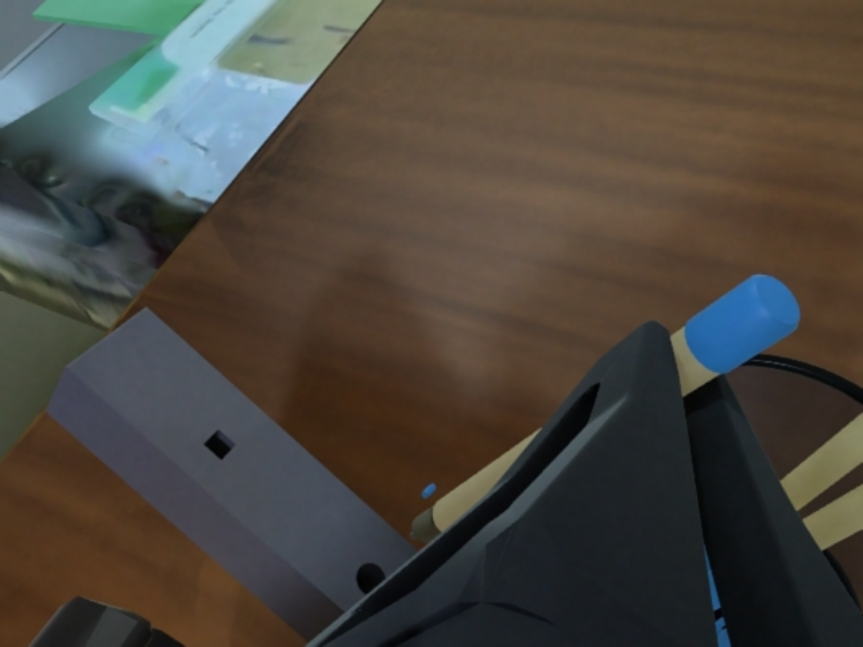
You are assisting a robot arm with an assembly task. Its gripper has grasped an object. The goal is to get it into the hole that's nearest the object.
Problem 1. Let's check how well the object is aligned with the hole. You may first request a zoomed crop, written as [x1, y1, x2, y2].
[330, 477, 500, 647]
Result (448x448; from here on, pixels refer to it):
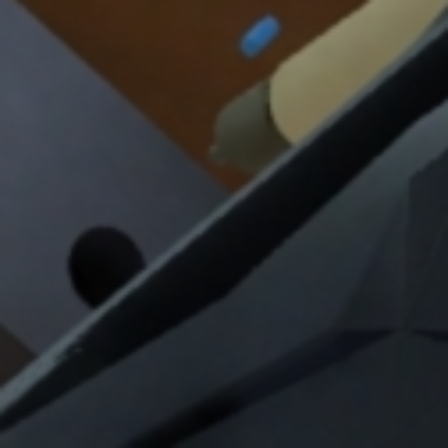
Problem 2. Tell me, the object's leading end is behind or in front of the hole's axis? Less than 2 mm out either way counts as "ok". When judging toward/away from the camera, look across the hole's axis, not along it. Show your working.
Leading end at (213, 158), hole at (107, 270)
Gap along the axis ≈ 18.7 mm
Pushed straight in, it lands at (118, 220)
Its miss has a component of 34.0 px away from the viewer
Scale that way ≈ 8.66 px/mm
Offset = 34.0 / 8.66 = 3.9 mm
Answer: Behind
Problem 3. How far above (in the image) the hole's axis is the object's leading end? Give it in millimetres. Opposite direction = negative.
3.5
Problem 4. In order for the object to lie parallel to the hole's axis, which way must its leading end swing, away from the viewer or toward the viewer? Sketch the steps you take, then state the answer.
Leading end at (213, 158)
30 mm back along its center line: (369, 54)
If it were straight, that would be at (392, 40)
The difference has a component of 25.9 px toward the viewer
At about 8.94 px/mm, that's 25.9 / 8.94 = 2.9 mm
Its rear end leans asin(2.9 / 30) = 6° that way, so its leading end points away from the viewer
Answer: Toward
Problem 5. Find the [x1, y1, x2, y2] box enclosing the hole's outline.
[68, 226, 146, 314]
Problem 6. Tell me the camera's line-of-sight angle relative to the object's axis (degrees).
31 deg
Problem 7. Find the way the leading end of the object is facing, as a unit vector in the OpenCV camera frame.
[-0.45, 0.49, 0.75]
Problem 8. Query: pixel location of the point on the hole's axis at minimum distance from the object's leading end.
(203, 210)
